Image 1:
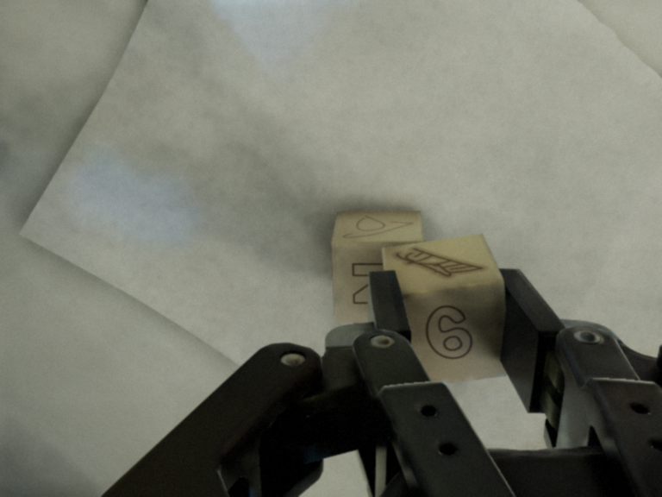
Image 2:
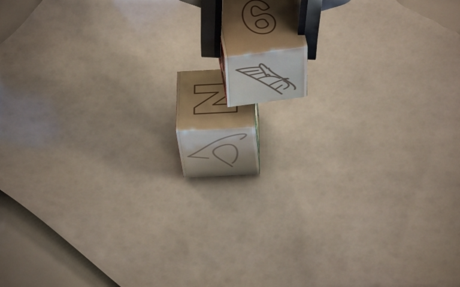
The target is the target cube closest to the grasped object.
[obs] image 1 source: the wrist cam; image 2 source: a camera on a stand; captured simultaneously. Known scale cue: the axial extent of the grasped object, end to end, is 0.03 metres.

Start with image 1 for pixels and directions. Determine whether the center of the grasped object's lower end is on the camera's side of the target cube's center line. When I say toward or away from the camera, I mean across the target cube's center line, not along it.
yes
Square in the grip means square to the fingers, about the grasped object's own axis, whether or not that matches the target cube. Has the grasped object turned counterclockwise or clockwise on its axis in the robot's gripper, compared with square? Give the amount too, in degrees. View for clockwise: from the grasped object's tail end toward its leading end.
counterclockwise, 9.6°
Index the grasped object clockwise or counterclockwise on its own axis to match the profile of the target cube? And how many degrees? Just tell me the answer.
clockwise, 8.0°
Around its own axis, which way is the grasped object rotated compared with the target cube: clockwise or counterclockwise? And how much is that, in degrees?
counterclockwise, 8.0°
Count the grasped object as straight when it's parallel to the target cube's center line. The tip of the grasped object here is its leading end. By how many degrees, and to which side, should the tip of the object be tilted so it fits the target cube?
2.2° to the right
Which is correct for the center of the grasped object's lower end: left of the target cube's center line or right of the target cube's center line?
right
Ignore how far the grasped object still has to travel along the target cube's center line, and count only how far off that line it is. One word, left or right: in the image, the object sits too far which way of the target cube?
right
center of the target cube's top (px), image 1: [378, 283]
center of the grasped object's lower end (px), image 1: [436, 283]
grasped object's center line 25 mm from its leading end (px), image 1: [447, 328]
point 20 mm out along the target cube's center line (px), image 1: [377, 314]
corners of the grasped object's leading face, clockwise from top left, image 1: [381, 247], [481, 232], [488, 318], [394, 331]
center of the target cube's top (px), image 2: [215, 98]
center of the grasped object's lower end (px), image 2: [260, 71]
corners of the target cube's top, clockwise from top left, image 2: [176, 70], [254, 66], [255, 127], [175, 131]
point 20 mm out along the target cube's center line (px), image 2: [211, 63]
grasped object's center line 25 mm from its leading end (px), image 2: [259, 28]
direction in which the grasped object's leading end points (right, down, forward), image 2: [0.03, 0.58, 0.81]
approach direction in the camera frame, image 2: [0.07, 0.61, 0.79]
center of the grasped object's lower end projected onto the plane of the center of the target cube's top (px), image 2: [262, 86]
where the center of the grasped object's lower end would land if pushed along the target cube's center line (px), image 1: [434, 271]
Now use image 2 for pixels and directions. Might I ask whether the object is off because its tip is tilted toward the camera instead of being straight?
No
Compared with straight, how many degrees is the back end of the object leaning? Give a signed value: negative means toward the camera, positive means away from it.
-2.1°
